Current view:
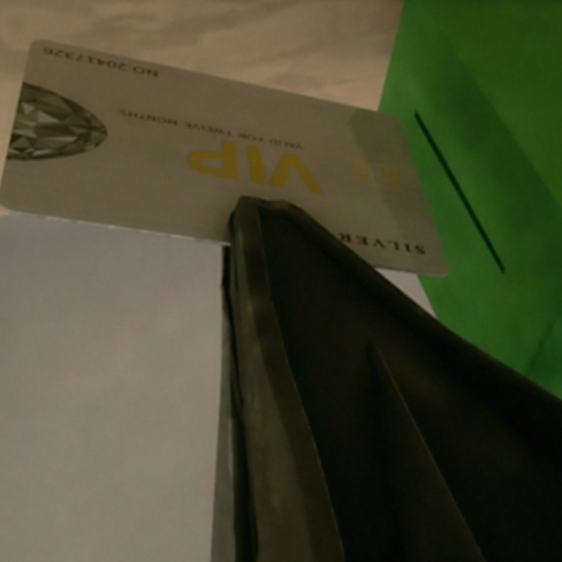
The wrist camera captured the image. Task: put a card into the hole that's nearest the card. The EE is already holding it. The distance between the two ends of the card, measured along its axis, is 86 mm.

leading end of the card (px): (422, 188)
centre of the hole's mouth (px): (455, 184)
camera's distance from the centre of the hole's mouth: 19.9 cm
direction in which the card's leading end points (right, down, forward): [0.94, 0.15, 0.30]
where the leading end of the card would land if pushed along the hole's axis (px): (466, 186)

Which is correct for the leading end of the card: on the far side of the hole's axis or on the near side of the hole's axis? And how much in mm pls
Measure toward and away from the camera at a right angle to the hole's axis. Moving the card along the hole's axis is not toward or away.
5.5 mm to the near side

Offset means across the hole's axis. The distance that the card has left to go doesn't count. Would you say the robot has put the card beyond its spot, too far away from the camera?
No

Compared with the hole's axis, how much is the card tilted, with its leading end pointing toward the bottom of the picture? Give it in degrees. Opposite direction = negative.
+13

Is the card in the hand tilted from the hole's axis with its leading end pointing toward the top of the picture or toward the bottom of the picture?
down

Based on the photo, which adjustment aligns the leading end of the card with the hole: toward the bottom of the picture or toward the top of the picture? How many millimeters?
0.6 mm up

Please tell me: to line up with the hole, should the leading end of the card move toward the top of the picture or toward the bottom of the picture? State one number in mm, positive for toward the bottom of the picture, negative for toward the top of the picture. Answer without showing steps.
-0.6

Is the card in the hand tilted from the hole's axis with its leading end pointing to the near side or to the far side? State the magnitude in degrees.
1° to the far side

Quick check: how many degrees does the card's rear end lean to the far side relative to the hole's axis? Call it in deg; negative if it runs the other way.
-1
